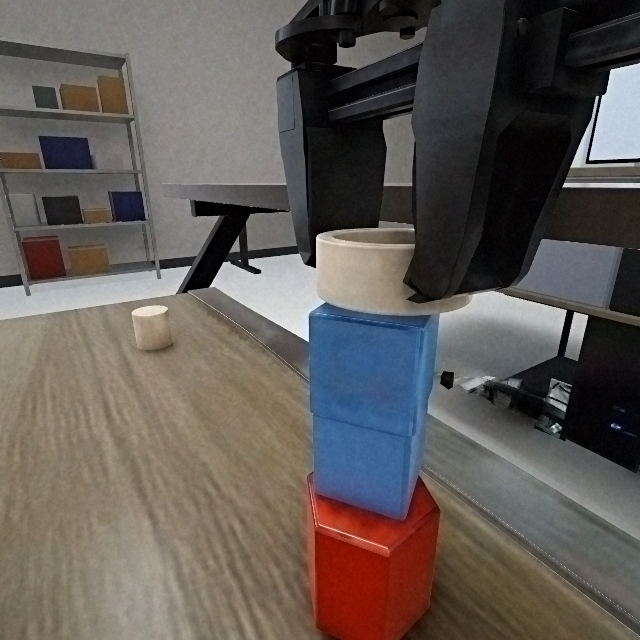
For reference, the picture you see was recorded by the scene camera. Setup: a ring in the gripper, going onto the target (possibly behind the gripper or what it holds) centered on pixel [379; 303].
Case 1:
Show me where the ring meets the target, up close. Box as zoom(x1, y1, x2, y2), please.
zoom(240, 80, 540, 380)
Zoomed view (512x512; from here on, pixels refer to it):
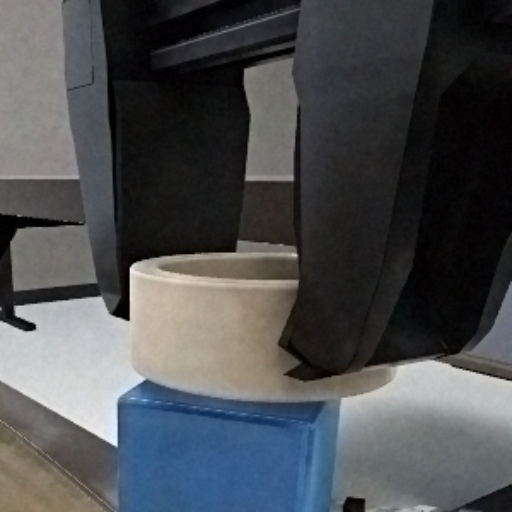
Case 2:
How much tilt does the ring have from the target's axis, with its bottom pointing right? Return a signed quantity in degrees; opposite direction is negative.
0.0
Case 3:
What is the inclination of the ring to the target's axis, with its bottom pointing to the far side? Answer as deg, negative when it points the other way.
-0.9
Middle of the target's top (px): x=237, y=380
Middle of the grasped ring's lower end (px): x=259, y=363
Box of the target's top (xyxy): [113, 350, 346, 424]
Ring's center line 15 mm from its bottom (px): x=264, y=267
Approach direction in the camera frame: [0.01, 0.94, 0.33]
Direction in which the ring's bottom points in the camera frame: [0.00, 0.95, 0.32]
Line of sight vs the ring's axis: 75.6 degrees
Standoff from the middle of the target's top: 2.9 mm
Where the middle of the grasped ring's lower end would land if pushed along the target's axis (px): x=258, y=381
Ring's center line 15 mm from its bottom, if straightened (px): x=264, y=267
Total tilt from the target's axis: 0.9 degrees
